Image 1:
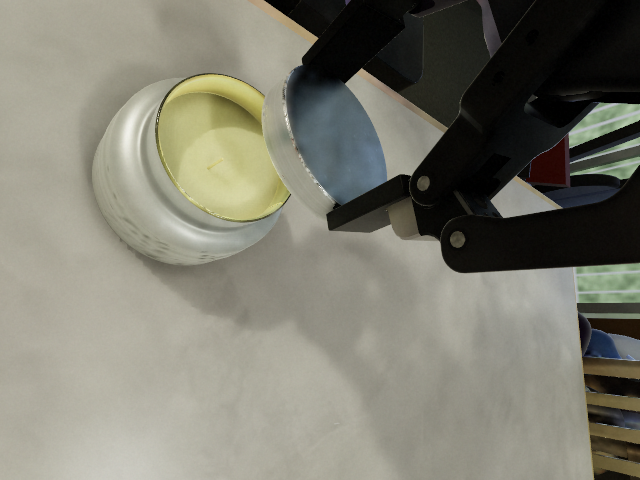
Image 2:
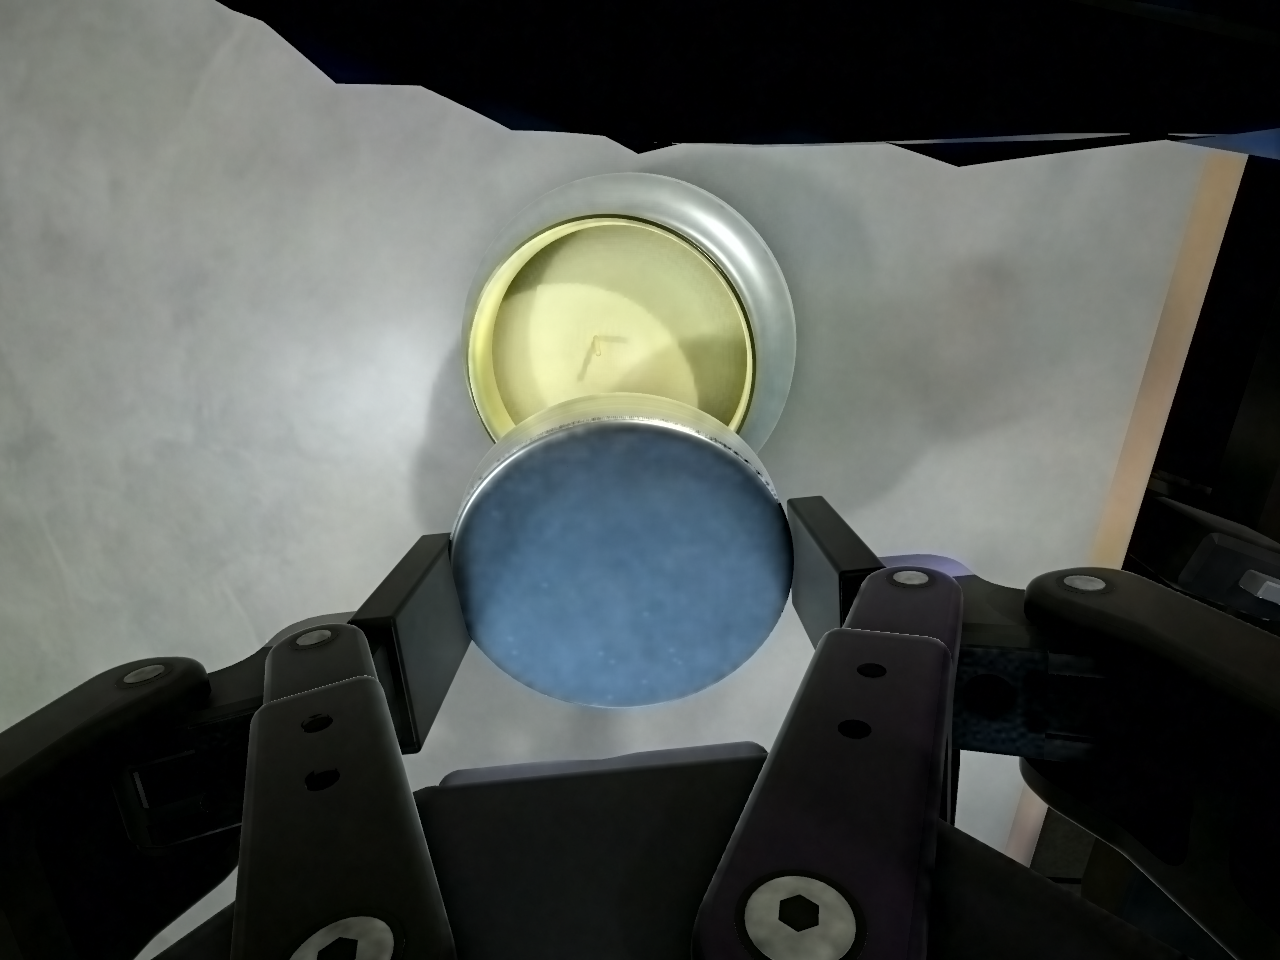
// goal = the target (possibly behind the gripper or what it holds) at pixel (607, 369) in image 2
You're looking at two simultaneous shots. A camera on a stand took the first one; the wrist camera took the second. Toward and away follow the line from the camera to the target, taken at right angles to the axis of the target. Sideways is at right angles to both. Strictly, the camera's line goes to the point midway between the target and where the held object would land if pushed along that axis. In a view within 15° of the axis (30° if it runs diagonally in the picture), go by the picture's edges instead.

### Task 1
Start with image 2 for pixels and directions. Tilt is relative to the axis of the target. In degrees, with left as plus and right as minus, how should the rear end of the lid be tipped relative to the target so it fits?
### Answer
+12.1°
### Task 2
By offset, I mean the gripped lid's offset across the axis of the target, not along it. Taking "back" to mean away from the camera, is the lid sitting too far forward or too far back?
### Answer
too far back
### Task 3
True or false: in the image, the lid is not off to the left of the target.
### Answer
True
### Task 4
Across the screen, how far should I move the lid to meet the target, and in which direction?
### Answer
19 mm to the left
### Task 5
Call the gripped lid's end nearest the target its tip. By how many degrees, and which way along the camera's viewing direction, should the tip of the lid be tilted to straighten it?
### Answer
3.6° away from the camera
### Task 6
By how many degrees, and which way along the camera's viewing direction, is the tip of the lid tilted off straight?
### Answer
3.6° toward the camera
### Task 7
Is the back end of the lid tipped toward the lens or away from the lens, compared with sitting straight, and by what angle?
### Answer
Away from the lens, 3.6°
